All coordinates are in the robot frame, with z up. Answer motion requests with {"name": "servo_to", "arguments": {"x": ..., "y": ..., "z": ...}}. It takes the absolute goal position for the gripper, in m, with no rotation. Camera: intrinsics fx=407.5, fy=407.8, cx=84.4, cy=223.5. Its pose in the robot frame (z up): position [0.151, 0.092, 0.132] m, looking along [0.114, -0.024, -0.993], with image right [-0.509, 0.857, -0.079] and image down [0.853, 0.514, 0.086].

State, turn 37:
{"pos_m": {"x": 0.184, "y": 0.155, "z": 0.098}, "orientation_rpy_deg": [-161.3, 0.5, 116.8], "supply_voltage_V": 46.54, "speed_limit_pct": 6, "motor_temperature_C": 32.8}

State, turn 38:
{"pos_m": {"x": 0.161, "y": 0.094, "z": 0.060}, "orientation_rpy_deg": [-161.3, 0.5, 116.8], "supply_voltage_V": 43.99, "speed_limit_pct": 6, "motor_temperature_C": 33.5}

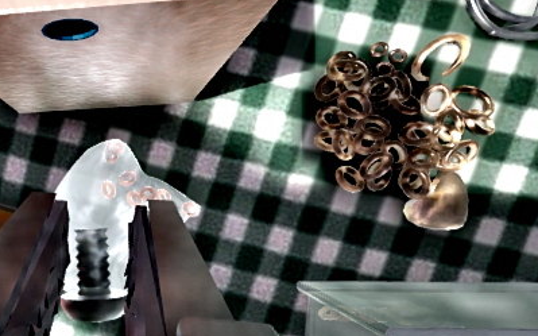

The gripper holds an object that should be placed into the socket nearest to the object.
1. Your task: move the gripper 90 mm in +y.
{"name": "servo_to", "arguments": {"x": 0.161, "y": 0.184, "z": 0.060}}
